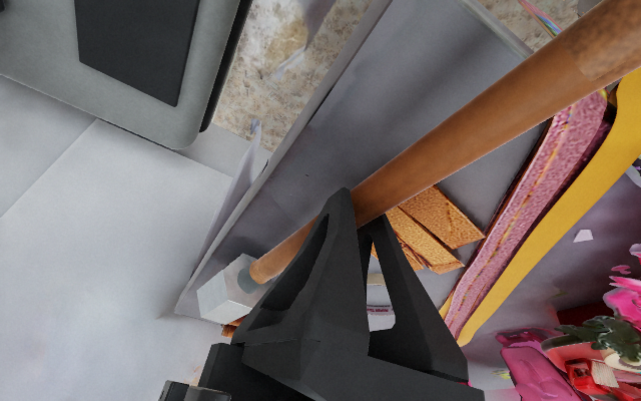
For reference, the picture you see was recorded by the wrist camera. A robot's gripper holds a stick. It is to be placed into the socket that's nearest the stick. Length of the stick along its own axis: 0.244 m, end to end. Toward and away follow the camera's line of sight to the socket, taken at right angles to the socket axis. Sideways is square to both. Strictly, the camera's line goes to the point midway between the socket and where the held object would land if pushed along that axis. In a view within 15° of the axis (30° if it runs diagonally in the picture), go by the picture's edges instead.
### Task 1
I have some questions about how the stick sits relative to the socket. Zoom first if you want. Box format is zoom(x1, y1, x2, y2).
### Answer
zoom(200, 220, 310, 330)
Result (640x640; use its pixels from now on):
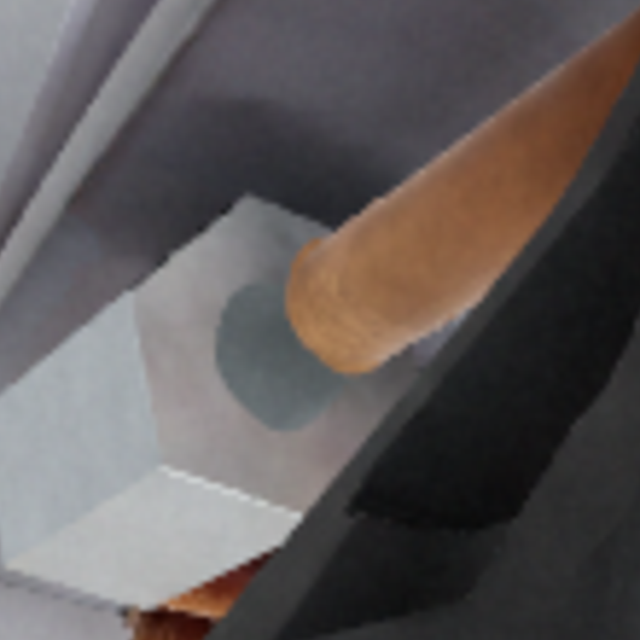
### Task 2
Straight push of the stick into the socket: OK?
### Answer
No. Swing the stick's back end 6.3° farther from the camera, pivoting on its leading end. Shift the stick 0.7 mm down in the image and 8.8 mm closer to the camera. Then guide it straight in.
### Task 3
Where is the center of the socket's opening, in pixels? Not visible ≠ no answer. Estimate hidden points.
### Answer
[283, 352]
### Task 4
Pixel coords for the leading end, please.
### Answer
[348, 303]
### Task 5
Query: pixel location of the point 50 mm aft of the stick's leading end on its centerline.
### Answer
[507, 199]
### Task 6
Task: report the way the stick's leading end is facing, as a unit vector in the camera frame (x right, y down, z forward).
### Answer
[-0.52, 0.42, 0.74]
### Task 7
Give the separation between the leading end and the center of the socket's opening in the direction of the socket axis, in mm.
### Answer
6.0 mm
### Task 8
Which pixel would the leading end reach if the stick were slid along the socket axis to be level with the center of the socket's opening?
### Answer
[329, 316]
